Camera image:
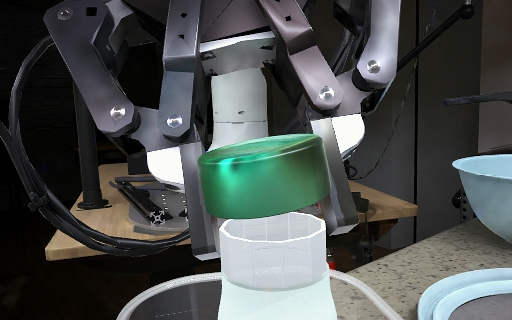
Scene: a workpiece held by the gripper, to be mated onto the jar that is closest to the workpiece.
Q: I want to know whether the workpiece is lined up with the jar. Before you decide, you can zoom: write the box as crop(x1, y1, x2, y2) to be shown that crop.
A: crop(140, 80, 380, 320)
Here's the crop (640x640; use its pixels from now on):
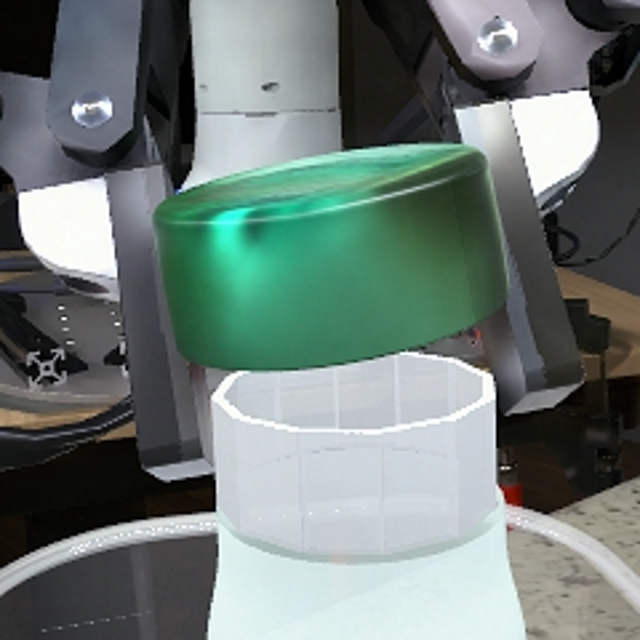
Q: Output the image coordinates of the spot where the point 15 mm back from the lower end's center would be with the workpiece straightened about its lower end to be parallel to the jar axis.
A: [336, 192]
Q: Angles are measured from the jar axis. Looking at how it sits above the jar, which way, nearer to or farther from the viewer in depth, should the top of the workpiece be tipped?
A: Away from the viewer
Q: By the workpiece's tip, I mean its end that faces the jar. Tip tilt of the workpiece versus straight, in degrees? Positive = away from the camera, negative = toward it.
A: +2°
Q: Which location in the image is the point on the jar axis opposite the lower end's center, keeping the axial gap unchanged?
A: [351, 306]
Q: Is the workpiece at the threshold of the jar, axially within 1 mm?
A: no
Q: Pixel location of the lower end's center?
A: [341, 314]
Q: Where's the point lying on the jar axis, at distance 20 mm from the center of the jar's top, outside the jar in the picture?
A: [348, 231]
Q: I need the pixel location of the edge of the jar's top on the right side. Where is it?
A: [495, 382]
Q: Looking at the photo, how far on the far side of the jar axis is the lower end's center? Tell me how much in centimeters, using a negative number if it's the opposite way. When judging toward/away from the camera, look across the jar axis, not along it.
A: -0.39
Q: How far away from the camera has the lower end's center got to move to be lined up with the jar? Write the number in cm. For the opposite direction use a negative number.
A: 0.39
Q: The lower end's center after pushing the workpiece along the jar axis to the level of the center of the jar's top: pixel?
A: [344, 396]
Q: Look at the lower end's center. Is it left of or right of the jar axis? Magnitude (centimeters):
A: left, 0.13 cm
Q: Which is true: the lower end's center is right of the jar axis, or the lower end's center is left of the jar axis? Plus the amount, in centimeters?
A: left, 0.13 cm
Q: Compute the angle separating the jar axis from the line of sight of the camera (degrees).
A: 73°
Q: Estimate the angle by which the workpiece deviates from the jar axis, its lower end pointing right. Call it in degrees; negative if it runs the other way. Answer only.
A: 8
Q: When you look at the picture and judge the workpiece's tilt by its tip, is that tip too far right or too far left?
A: The tip is too far right.
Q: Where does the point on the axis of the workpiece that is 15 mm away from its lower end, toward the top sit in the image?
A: [320, 195]
